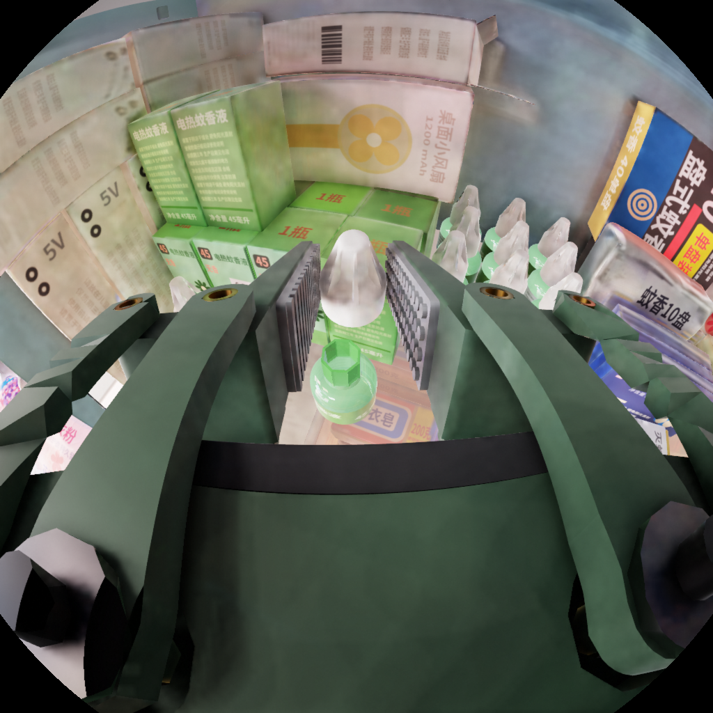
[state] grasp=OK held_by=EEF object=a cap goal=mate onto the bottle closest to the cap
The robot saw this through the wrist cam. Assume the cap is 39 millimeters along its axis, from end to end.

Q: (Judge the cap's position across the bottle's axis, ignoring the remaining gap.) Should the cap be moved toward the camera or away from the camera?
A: toward the camera
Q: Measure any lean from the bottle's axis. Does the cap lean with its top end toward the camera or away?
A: toward
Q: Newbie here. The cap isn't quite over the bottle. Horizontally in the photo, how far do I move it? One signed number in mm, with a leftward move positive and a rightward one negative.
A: +7.2 mm
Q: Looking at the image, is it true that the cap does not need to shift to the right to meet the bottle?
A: Yes
